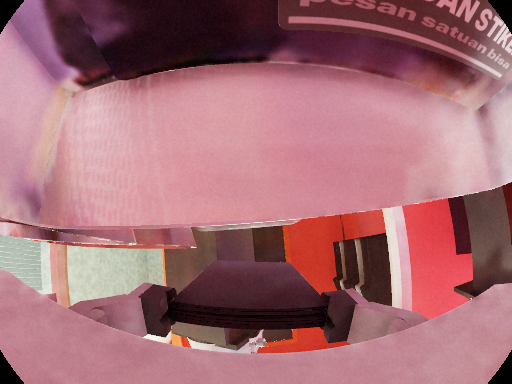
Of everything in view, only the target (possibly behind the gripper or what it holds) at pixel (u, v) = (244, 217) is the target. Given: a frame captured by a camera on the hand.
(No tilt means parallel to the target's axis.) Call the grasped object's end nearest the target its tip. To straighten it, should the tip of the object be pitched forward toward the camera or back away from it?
The tip should be pitched back away from the camera.
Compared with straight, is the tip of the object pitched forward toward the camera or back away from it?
The tip is pitched forward toward the camera.
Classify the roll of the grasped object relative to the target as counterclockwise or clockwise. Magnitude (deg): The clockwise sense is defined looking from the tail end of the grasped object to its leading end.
1 degree counterclockwise
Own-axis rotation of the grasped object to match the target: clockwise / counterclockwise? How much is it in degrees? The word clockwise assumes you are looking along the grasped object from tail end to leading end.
1 degree clockwise
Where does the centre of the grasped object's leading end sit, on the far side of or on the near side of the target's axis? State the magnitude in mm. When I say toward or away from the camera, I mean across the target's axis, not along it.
Hard to tell from this view: somewhere between 9 mm to the near side and 8 mm to the far side. A closer look or another angle would help.
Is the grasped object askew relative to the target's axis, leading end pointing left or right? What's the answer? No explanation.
Right
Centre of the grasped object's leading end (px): (250, 276)
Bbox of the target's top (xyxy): [108, 172, 371, 231]
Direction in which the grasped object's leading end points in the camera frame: [0.03, -0.99, 0.14]
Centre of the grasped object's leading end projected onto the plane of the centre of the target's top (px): (245, 215)
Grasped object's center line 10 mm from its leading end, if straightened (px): (252, 292)
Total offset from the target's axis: 6 mm
